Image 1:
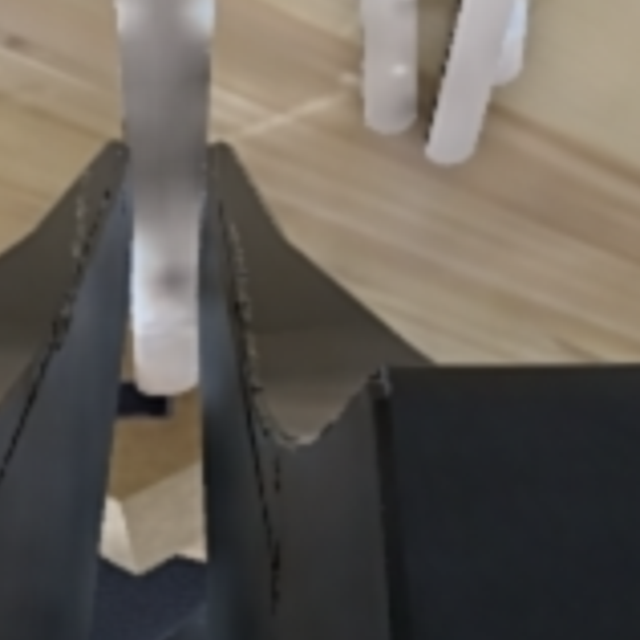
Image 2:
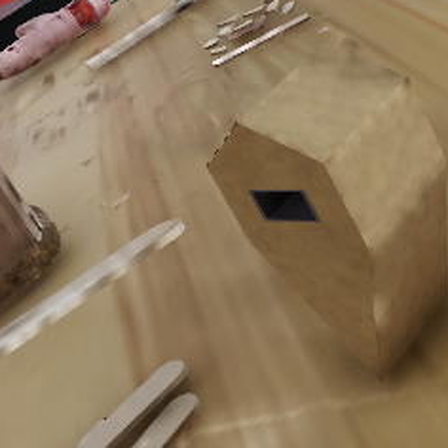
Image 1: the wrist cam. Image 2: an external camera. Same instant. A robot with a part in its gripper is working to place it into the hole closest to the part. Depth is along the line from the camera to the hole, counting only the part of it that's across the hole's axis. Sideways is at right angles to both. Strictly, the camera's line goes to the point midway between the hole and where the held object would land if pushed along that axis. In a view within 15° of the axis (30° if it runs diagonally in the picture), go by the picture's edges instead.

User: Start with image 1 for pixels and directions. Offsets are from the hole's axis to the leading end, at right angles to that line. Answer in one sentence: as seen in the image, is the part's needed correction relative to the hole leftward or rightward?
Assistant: Its needed correction is leftward.
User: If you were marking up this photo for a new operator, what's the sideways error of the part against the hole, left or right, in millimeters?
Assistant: Right, 7 mm
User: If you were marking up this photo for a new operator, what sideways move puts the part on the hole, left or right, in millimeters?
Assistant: Left, 7 mm
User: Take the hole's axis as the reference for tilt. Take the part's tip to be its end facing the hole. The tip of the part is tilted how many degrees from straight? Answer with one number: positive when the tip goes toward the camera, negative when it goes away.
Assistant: -7.7°
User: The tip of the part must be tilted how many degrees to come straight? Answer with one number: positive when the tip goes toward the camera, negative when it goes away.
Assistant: +7.7°
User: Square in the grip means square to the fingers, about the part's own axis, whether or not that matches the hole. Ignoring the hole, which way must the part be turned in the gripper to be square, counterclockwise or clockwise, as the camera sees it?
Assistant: It must be turned clockwise in the gripper.
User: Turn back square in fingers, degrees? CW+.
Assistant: +7.7°
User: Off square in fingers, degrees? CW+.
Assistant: -7.7°
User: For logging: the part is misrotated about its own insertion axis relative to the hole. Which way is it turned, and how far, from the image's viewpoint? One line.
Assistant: counterclockwise 6.0 degrees
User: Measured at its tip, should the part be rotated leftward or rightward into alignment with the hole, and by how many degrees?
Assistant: Rightward, 3.4°
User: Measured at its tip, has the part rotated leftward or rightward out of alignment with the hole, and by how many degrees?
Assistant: Leftward, 3.4°
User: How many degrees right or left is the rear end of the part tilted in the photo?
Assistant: 3.4° right.
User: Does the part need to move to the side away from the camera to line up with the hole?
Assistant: Yes
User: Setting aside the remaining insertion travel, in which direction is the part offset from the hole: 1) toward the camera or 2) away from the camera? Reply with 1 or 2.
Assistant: 1
